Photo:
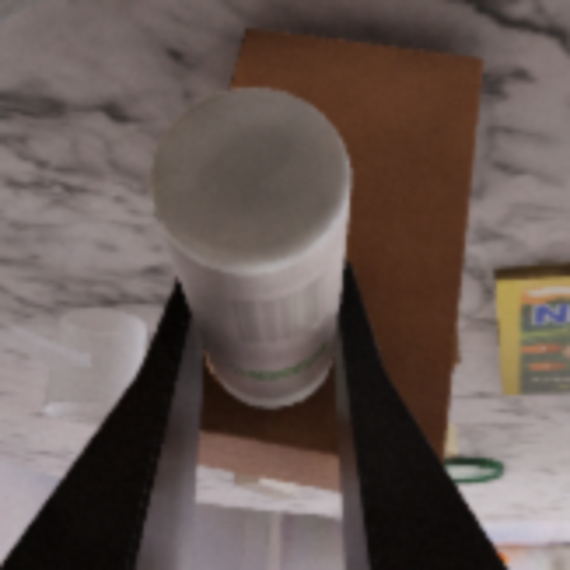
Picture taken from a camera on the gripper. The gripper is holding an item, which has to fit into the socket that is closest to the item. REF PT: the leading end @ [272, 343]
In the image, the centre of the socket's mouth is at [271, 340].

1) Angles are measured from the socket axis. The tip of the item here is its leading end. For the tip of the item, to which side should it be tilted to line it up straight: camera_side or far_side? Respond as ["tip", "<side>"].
["tip", "camera_side"]
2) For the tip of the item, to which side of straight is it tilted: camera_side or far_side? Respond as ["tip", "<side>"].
["tip", "far_side"]
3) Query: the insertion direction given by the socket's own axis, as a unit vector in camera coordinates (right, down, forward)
[0.03, 0.51, 0.86]
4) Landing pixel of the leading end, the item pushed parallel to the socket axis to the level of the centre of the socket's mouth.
[273, 352]
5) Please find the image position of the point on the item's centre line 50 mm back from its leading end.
[261, 255]
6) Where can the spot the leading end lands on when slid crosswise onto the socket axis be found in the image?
[270, 331]
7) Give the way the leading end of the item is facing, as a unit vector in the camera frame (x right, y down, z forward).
[0.01, 0.49, 0.87]
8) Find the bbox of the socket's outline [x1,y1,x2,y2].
[204, 278, 338, 408]
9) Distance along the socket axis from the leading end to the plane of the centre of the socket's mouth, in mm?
6 mm
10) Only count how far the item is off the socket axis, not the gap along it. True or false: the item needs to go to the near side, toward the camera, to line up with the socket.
False
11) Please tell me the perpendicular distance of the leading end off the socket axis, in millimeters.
3 mm
